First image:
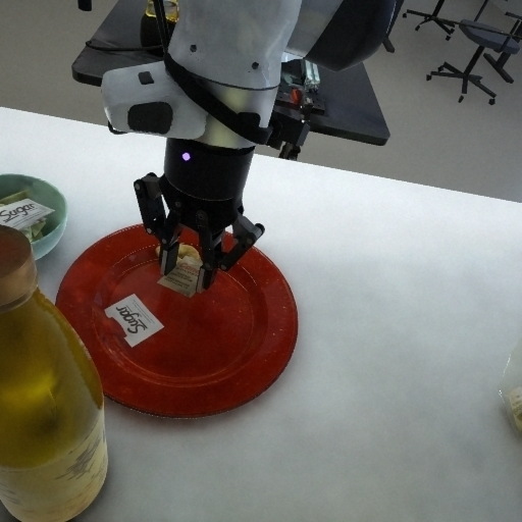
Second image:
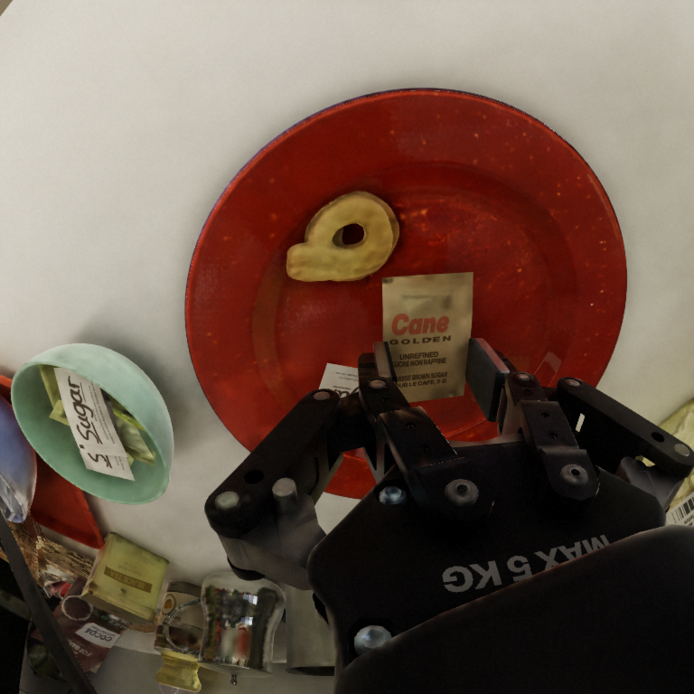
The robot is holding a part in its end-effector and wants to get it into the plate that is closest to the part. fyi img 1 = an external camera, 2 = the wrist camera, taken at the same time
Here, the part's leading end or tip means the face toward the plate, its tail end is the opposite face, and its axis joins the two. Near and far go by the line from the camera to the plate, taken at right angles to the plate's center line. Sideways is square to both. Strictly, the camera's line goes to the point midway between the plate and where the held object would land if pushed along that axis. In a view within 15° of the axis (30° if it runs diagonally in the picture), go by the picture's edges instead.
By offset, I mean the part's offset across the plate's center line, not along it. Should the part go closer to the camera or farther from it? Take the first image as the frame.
Closer
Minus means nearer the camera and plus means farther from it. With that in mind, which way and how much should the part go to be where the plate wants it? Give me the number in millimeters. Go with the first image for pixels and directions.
-22.4 mm
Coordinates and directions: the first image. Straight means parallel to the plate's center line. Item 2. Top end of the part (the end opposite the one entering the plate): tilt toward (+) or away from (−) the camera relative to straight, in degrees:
-8°
